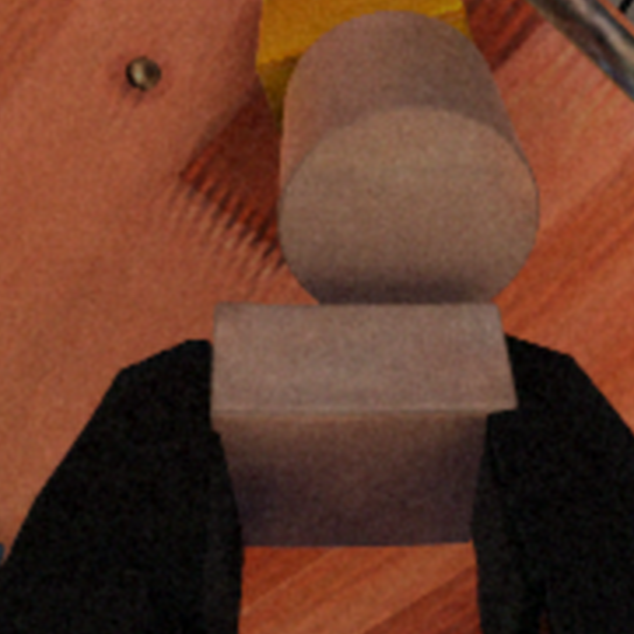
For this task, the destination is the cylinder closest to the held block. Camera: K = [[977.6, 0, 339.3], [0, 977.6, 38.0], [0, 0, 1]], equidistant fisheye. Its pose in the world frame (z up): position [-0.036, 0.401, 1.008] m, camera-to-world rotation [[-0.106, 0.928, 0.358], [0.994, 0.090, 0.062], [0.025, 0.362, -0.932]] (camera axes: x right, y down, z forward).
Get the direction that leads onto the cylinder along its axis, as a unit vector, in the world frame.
[0.00, 0.00, -1.00]
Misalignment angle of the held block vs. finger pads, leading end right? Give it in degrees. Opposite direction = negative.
-1
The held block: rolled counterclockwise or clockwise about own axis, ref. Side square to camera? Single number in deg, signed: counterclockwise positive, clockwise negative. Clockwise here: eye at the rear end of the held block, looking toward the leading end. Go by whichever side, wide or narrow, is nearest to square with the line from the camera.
-6
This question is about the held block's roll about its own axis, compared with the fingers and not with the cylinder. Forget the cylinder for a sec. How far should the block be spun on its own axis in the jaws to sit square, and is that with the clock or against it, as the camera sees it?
6 degrees against the clock
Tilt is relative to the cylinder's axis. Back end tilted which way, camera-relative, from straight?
Away from the camera.
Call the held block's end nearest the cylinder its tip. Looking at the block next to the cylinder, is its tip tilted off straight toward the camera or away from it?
Its tip is tilted off toward the camera.
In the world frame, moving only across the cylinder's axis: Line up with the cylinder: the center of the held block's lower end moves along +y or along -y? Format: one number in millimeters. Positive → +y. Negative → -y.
5
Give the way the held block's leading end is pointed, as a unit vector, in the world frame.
[-0.21, -0.04, -0.98]
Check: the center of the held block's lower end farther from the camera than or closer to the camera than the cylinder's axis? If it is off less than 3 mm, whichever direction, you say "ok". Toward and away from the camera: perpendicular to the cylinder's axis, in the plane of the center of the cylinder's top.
farther
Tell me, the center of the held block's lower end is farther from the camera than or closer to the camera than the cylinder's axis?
farther
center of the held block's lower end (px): (348, 381)
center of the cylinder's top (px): (410, 227)
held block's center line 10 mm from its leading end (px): (352, 454)
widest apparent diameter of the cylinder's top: 265 px
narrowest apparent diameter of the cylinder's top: 222 px
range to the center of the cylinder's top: 10.7 cm
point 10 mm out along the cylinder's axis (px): (419, 280)
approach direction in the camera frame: [-0.03, -0.36, 0.93]
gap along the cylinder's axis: 4 mm
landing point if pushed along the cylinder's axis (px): (346, 358)
